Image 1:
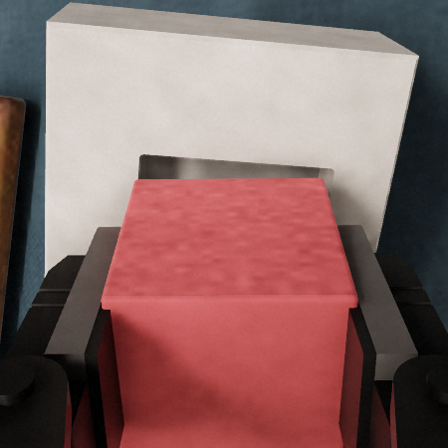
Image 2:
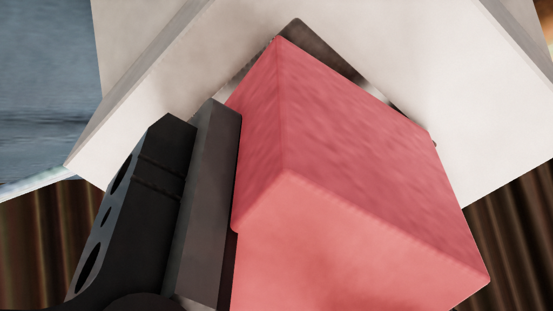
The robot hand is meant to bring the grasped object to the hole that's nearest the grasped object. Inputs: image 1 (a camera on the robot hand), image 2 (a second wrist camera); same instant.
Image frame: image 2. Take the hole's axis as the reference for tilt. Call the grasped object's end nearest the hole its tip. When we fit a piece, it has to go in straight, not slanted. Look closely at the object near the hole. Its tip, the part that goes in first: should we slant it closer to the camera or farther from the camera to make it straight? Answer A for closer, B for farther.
A
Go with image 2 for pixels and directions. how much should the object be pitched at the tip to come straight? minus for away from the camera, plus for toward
+2°
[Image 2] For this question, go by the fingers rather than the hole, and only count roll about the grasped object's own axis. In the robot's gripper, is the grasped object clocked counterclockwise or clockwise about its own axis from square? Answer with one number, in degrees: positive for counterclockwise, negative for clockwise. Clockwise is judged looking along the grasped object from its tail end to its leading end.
0
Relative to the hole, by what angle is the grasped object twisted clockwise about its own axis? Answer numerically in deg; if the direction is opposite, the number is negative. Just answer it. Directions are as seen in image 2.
-7
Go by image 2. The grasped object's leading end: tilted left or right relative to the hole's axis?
Left
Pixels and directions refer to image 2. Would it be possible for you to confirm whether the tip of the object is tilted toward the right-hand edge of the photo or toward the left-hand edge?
It is tilted toward the left-hand edge.
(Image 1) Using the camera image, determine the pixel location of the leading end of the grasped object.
[229, 256]
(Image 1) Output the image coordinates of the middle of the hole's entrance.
[227, 248]
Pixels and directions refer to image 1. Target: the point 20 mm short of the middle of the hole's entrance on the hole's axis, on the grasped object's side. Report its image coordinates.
[236, 305]
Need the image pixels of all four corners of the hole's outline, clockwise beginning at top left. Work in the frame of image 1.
[139, 153], [335, 168], [305, 331], [128, 321]
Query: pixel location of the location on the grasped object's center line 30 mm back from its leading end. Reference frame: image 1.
[229, 368]
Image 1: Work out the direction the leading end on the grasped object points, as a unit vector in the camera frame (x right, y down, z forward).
[0.02, -0.44, 0.90]
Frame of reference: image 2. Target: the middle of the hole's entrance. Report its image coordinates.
[299, 142]
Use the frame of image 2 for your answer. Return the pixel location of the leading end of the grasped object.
[298, 150]
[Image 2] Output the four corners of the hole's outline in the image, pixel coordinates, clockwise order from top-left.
[167, 140], [296, 15], [438, 145], [301, 234]
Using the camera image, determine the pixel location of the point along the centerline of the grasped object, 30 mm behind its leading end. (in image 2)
[310, 275]
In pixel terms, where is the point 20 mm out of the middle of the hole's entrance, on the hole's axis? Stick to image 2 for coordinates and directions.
[292, 217]
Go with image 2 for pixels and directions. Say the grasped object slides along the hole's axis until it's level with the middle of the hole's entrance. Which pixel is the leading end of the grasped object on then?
[299, 141]
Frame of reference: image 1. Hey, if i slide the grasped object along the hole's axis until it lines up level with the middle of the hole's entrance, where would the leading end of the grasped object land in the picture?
[228, 249]
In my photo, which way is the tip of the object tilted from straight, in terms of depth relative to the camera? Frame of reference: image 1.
Toward the camera
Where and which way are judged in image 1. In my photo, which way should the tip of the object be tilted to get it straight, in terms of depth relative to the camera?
Away from the camera
